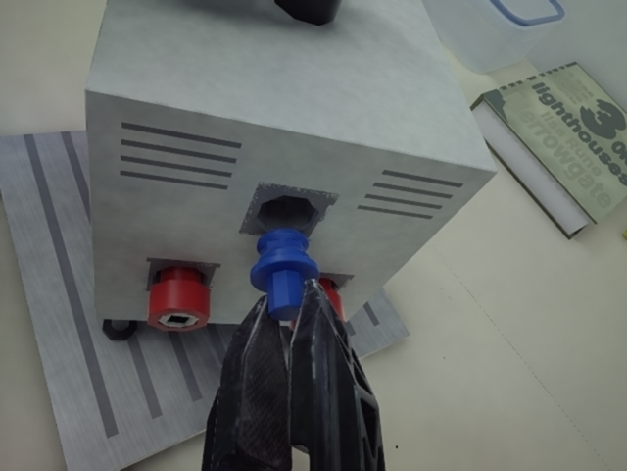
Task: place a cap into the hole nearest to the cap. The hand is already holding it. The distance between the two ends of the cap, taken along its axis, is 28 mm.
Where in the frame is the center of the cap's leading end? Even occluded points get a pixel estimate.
[282, 239]
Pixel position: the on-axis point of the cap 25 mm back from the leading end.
[287, 305]
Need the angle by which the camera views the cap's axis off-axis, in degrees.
56°
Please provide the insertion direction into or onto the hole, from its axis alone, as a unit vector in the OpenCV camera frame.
[-0.11, -0.83, 0.55]
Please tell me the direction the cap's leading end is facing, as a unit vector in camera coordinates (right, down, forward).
[-0.10, -0.82, 0.56]
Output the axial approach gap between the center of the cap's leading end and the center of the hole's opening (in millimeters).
3.9 mm
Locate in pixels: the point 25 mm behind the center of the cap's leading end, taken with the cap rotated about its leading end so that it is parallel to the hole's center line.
[288, 305]
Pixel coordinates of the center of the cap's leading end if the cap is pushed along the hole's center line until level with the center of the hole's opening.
[281, 230]
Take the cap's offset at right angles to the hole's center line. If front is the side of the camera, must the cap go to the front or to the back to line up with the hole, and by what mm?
To the front, 8.9 mm.
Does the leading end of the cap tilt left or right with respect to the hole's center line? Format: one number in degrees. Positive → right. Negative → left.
1
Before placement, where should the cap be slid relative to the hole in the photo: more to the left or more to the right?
It should be slid more to the right.
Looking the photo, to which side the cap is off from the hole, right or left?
Left
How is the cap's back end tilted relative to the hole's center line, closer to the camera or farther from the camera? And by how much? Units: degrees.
closer, 1°
